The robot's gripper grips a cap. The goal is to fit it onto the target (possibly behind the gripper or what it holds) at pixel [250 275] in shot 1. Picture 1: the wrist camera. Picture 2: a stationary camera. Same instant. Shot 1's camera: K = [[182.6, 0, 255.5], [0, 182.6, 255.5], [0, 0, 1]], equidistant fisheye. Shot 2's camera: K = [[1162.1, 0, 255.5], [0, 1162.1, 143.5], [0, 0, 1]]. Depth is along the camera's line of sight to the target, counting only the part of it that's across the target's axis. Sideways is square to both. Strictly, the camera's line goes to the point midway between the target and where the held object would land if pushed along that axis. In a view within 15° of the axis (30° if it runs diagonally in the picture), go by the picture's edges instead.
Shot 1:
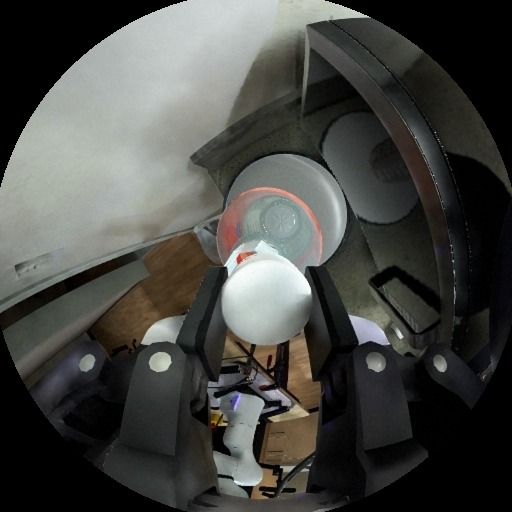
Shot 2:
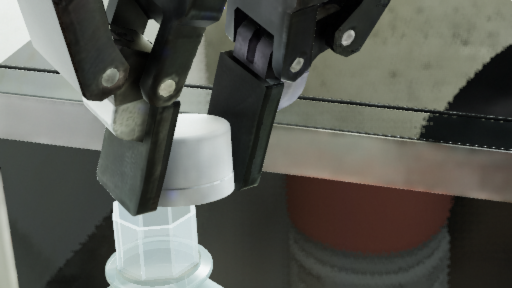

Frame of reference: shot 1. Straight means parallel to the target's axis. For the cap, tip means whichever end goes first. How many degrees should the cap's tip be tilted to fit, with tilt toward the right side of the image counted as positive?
3°
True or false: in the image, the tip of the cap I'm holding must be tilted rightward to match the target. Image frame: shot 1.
True
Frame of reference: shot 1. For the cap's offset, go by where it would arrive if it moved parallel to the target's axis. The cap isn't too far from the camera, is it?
Yes, it is.
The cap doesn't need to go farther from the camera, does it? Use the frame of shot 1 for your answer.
No, it doesn't.
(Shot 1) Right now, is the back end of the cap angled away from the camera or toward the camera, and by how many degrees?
Toward the camera, 12 degrees
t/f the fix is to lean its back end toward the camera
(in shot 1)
false
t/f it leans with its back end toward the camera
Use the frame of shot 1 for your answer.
true
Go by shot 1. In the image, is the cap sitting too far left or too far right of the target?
Right
